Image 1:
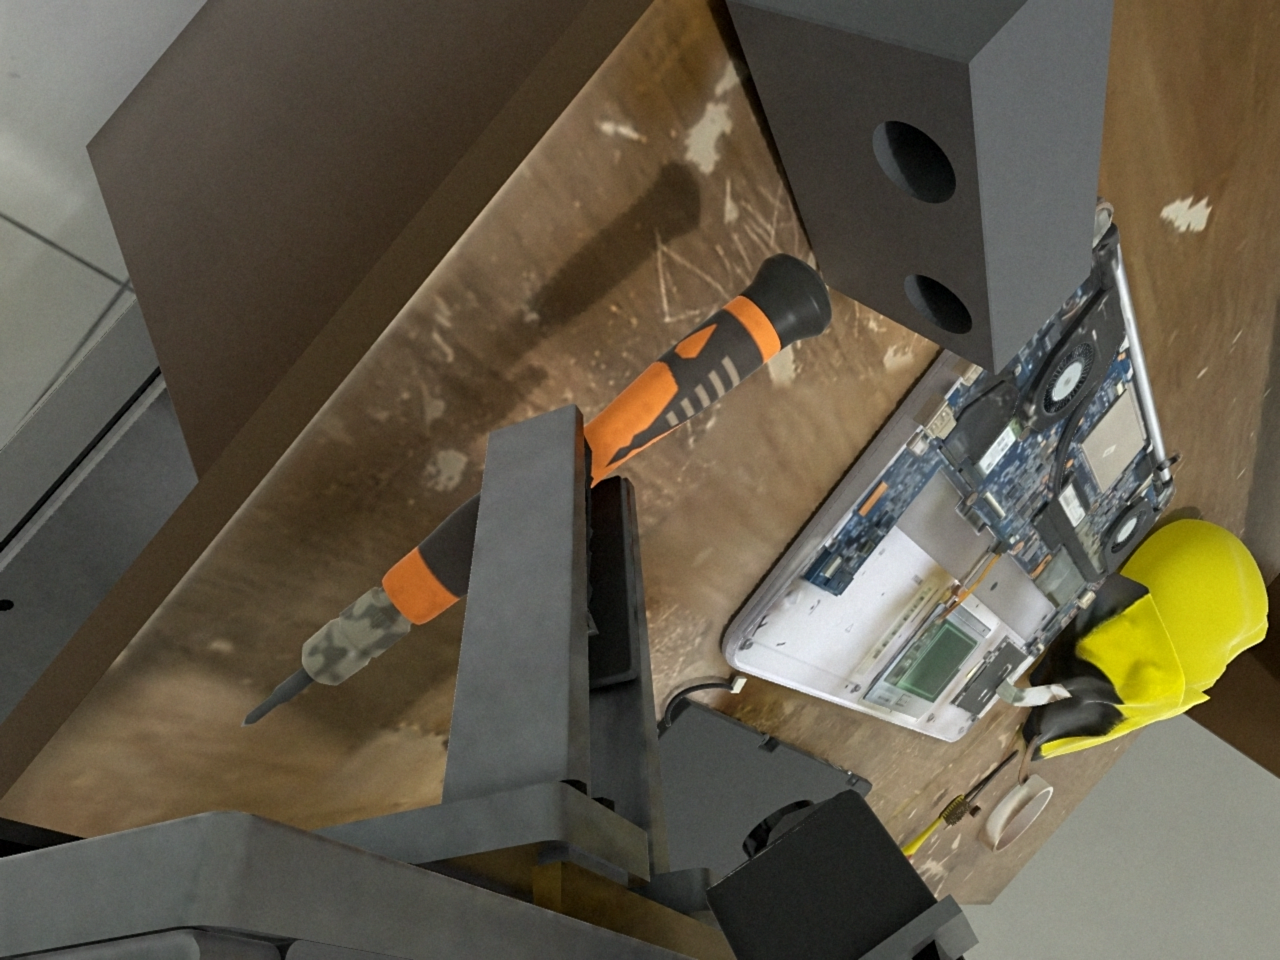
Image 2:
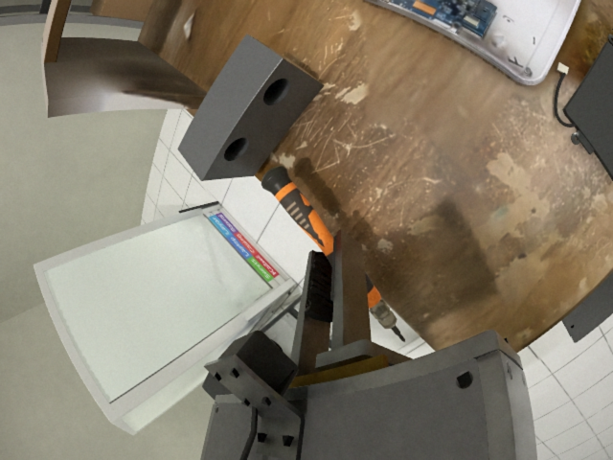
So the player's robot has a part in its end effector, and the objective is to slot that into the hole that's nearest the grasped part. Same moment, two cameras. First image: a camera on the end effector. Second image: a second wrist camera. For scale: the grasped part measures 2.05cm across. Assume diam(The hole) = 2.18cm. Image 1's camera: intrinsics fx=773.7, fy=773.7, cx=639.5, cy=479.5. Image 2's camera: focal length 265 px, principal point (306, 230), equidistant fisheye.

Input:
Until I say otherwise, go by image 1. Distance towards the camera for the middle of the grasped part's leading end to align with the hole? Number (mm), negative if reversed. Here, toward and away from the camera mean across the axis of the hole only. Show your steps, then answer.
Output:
Image 1: leading end at (815, 279), hole at (913, 163)
Image 2: leading end at (269, 171), hole at (236, 149)
Let g be the gap along the axis, d the offset away from image 1's camera, and s the offset to the right in image 1
s ≈ 1.9 mm
In image 1 it looks 29.3 mm out along the axis: 0.87 g + 0.5 d = 29.3
In image 2 it looks 6.4 mm across the axis (right is positive): 0.99 d + 0.16 s = 6.4
Solving: g = 30.1 mm, d = 6.2 mm
=> +6.2
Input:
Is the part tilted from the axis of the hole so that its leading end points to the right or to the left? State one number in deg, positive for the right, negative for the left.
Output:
+9
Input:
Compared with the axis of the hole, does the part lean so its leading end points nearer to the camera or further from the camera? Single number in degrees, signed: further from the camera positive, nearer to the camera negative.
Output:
+2
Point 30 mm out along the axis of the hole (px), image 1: (817, 264)
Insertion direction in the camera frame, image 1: [0.69, -0.73, 0.03]
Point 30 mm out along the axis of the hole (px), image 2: (261, 177)
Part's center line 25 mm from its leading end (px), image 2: (292, 199)
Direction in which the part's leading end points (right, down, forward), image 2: [-0.62, -0.78, 0.01]
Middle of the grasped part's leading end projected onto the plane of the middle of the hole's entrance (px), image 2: (243, 143)
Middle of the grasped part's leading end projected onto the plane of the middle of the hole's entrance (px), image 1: (908, 181)
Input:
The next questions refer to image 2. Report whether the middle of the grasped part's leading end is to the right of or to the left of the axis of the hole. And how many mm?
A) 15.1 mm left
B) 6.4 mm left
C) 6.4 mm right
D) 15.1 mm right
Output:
C
